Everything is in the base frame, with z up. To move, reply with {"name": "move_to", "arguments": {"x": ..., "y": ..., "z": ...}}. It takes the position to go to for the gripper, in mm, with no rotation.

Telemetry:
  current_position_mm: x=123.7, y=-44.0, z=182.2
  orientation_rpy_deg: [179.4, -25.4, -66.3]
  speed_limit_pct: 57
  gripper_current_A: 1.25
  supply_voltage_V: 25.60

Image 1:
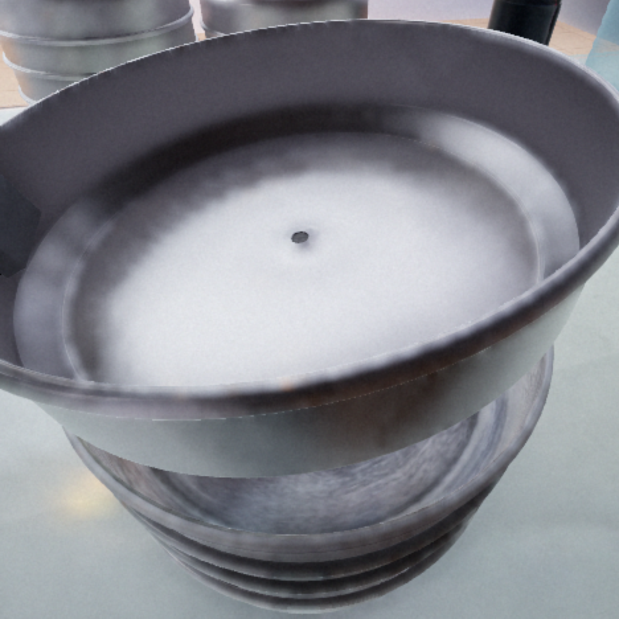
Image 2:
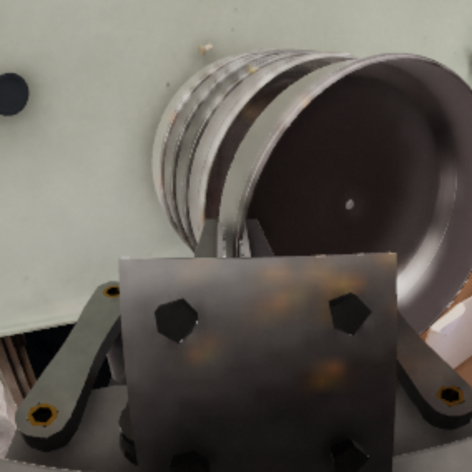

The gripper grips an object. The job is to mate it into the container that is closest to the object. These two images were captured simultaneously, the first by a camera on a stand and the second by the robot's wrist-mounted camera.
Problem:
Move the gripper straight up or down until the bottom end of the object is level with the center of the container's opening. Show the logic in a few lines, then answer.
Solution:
Now at x=123.7, y=-44.0, z=182.2
Move by x=0.0, y=0.0, z=-18.4
x: 123.7 + 0.0 = 123.7
y: -44.0 + 0.0 = -44.0
z: 182.2 - 18.4 = 163.8
So: {"name": "move_to", "arguments": {"x": 123.7, "y": -44.0, "z": 163.8}}
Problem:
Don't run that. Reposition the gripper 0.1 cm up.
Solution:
{"name": "move_to", "arguments": {"x": 123.7, "y": -44.0, "z": 183.2}}
